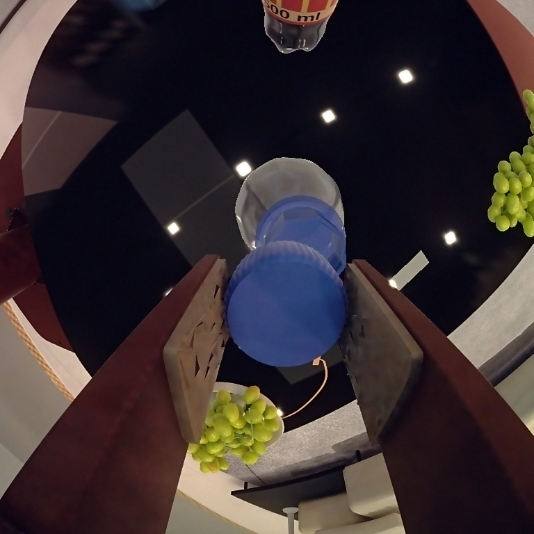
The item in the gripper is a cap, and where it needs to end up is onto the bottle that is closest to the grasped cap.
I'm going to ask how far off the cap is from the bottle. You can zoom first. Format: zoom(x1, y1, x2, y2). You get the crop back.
zoom(190, 180, 380, 370)
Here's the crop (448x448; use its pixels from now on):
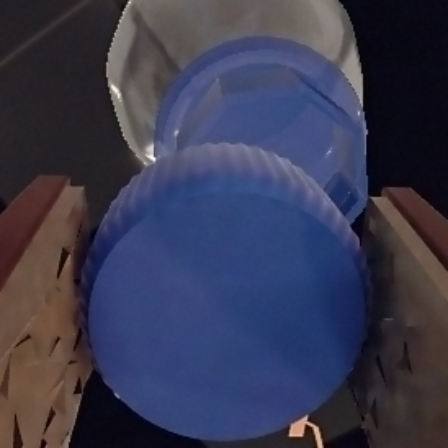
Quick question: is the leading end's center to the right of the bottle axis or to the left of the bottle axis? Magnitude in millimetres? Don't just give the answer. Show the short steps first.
Leading end at [221, 267], bottle at [275, 181]
Gap along the axis ≈ 5.5 mm
Pushed straight on, it lands at [219, 248]
Its miss has a component of 67.7 px to the left
Scale that way ≈ 7.97 px/mm
Offset = 67.7 / 7.97 = 8.5 mm
Final answer: left, 8.5 mm
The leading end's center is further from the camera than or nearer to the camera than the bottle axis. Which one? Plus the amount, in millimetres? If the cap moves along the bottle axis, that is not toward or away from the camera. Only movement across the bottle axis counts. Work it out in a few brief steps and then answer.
Leading end at [221, 267], bottle at [275, 181]
Gap along the axis ≈ 5.5 mm
Pushed straight on, it lands at [219, 248]
Its miss has a component of 54.6 px further from the camera
Scale that way ≈ 7.39 px/mm
Offset = 54.6 / 7.39 = 7.4 mm
Final answer: further, 7.4 mm
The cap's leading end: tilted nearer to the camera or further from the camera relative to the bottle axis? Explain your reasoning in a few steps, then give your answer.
If it were straight, the cap would be seen about 27° from end-on
It's seen about 22° from end-on
Its rear end leans 27 - 22 = 5° nearer to the camera, so its leading end points further from the camera
Final answer: further
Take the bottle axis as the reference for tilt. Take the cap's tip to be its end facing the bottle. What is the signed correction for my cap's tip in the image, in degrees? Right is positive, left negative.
2°
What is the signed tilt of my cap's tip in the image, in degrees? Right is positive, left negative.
-2°
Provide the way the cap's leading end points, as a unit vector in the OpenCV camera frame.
[0.02, -0.27, 0.96]
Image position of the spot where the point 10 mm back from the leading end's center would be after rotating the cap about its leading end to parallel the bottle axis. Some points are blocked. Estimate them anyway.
[224, 311]
